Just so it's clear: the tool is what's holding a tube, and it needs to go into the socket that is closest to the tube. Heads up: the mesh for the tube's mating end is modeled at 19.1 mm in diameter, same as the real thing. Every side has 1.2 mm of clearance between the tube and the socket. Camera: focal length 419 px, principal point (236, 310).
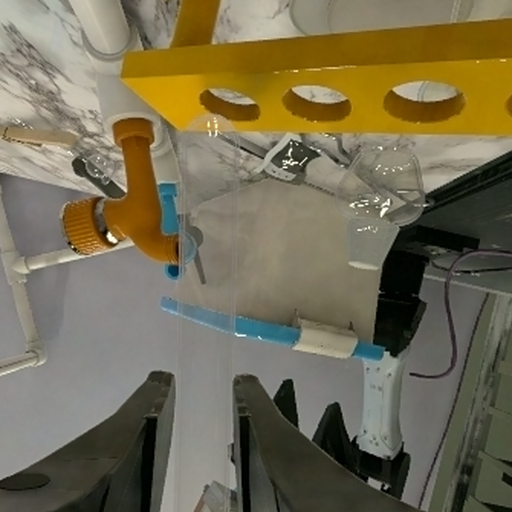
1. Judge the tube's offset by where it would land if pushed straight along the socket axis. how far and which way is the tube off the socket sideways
5.4 mm left

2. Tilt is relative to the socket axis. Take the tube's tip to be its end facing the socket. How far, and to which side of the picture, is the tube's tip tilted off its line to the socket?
11° to the left

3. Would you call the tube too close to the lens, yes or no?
Yes

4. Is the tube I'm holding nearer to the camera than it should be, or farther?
It's nearer than it should be.

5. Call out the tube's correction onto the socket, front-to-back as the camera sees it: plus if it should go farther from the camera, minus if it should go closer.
+6.3 mm
